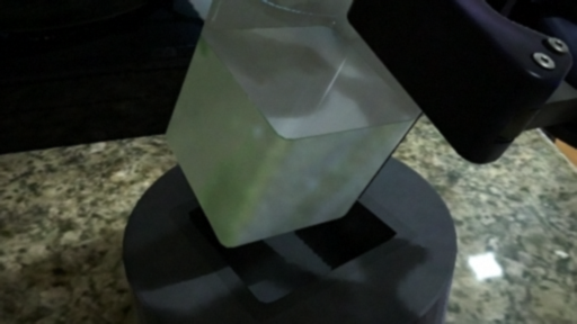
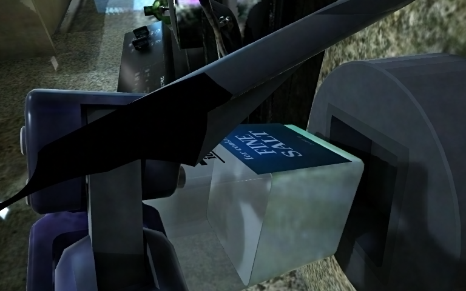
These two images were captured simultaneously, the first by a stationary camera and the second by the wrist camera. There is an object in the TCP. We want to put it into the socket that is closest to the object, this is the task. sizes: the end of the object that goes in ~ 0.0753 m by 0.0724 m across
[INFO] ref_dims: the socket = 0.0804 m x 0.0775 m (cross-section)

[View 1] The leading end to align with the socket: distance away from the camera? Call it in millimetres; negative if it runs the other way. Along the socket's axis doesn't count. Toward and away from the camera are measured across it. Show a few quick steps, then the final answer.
View 1: leading end at [255, 176], socket at [289, 223]
View 2: leading end at [312, 185], socket at [353, 185]
Let g be the gap along the axis, d the offset away from view 1's camera, and s the offset to the right in view 1
s ≈ -16.1 mm
In view 1 it looks 24.0 mm out along the axis: 0.75 g + 0.66 d + 0.02 s = 24.0
In view 2 it looks -5.0 mm across the axis (down is positive): -0.92 d - 0.39 s = -5.0
Solving: g = 21.6 mm, d = 12.3 mm
=> -12.3
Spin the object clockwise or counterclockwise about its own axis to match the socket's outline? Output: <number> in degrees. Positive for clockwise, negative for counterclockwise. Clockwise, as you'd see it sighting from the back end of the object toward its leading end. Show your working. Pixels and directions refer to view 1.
Across its leading end, its midline runs from [225, 125] to [289, 233]
Matched to the socket, that would run from [223, 125] to [291, 232]
So it's rolled about 2° clockwise
=> -2
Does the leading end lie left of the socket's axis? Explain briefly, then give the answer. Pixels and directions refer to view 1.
Leading end at [255, 176], socket at [289, 223]
Gap along the axis ≈ 21.6 mm
Pushed straight in, it lands at [257, 209]
Its miss has a component of 31.1 px left
Scale that way ≈ 1.94 px/mm
Offset = 31.1 / 1.94 = 16.0 mm
=> yes
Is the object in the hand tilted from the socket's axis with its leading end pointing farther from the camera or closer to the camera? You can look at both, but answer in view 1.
farther
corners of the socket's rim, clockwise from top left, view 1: [183, 213], [308, 160], [399, 234], [264, 306]
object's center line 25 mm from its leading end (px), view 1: [272, 144]
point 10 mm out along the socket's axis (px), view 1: [289, 208]
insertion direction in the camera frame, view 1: [0.02, 0.81, 0.59]
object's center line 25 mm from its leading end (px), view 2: [287, 190]
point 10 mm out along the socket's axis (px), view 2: [340, 188]
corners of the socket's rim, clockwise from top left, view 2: [331, 114], [399, 157], [380, 271], [325, 203]
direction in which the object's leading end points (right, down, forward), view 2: [0.85, -0.06, 0.52]
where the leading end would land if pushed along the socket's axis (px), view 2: [339, 181]
